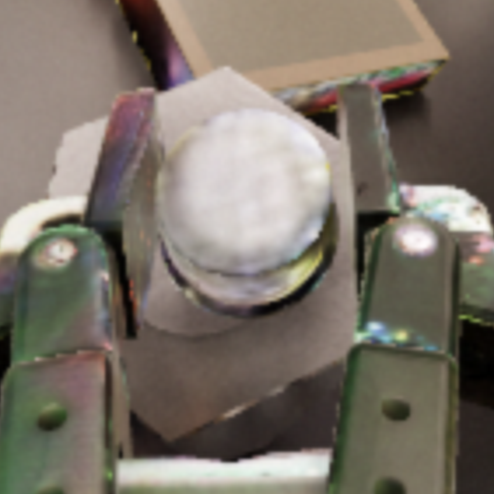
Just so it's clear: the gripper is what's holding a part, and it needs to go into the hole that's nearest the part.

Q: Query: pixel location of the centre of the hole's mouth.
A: (199, 236)
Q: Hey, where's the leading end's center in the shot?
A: (249, 229)
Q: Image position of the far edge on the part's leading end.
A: (224, 151)
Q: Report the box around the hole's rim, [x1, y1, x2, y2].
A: [107, 147, 292, 334]
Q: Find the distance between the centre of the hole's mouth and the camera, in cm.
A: 18.6 cm
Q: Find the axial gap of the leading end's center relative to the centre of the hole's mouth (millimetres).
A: 9.1 mm
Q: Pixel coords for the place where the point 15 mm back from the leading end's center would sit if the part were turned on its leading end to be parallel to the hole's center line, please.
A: (244, 204)
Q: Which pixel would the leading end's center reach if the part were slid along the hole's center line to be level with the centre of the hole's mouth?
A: (252, 242)
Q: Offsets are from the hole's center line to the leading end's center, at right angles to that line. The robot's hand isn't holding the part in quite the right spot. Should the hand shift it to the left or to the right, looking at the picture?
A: It should shift it to the left.
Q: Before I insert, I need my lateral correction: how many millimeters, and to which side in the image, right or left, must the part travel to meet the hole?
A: 9.0 mm, left
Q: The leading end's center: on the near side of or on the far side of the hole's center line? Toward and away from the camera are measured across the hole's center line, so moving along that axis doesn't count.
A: Near side
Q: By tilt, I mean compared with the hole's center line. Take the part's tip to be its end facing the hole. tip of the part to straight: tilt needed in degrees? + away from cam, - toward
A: +6.2°
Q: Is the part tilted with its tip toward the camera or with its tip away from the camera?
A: It's tilted 6.2° with its tip toward the camera.
